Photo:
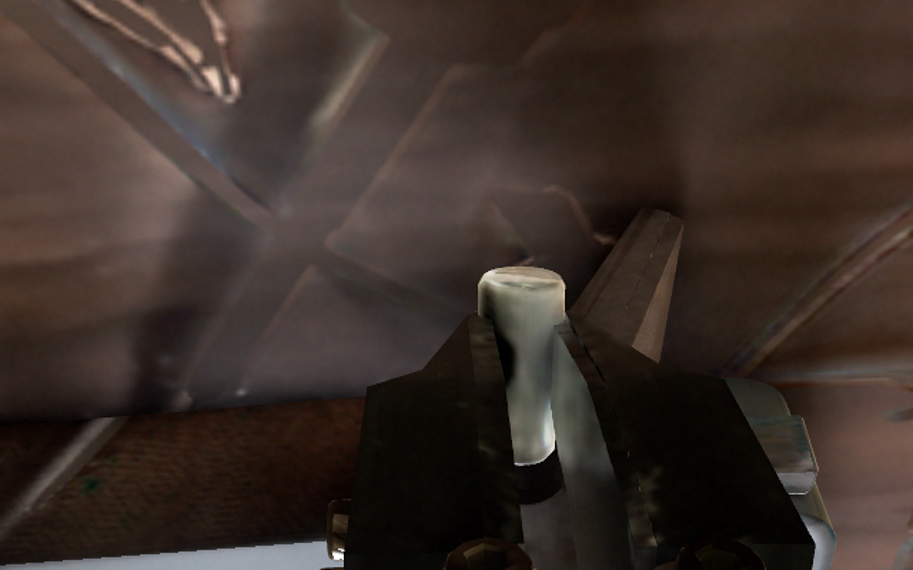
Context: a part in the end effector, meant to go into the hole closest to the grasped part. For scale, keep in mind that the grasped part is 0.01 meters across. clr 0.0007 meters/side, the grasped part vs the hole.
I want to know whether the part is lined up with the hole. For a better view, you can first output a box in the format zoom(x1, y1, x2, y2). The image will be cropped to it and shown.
zoom(300, 210, 660, 570)
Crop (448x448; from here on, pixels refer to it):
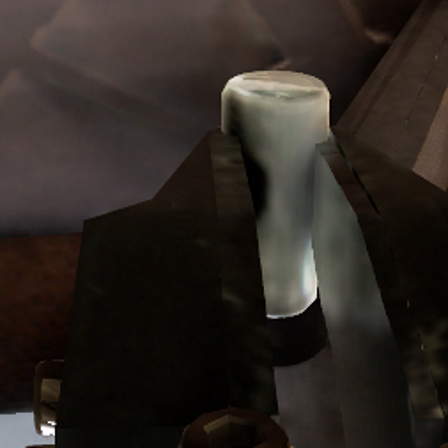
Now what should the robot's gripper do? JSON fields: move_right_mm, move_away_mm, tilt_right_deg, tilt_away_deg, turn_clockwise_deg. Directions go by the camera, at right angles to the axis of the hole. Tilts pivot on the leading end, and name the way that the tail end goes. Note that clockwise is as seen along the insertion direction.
{"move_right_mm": 0.6, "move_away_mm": 0.0, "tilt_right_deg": 1, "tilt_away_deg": -27, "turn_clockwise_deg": 0}
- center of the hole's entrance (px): [276, 318]
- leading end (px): [271, 300]
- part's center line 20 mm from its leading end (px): [275, 108]
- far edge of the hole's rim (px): [278, 272]
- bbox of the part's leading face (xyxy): [225, 280, 316, 321]
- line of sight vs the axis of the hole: 35.5 degrees
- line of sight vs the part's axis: 63.6 degrees
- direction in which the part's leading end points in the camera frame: [0.00, 0.95, 0.30]
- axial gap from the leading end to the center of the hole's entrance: 3 mm
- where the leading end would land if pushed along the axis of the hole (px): [270, 317]
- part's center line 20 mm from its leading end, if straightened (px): [276, 165]
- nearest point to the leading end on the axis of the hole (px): [277, 301]
